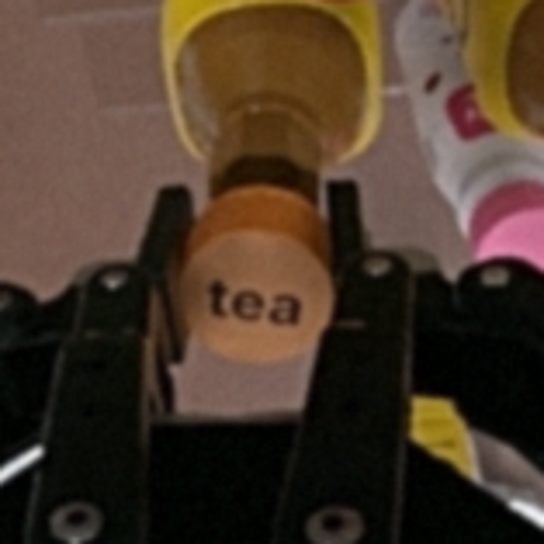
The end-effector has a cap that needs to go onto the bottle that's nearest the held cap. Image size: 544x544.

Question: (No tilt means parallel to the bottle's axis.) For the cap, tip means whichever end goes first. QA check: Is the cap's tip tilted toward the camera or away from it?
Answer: The tip is tilted 10° away from the camera.

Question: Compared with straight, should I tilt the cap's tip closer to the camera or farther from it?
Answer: Closer to the camera.

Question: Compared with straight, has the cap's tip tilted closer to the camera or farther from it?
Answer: Farther from the camera.

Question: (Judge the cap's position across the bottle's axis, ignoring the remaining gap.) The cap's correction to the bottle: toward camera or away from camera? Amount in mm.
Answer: Toward camera, 8.6 mm.

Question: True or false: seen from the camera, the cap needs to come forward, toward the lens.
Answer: True
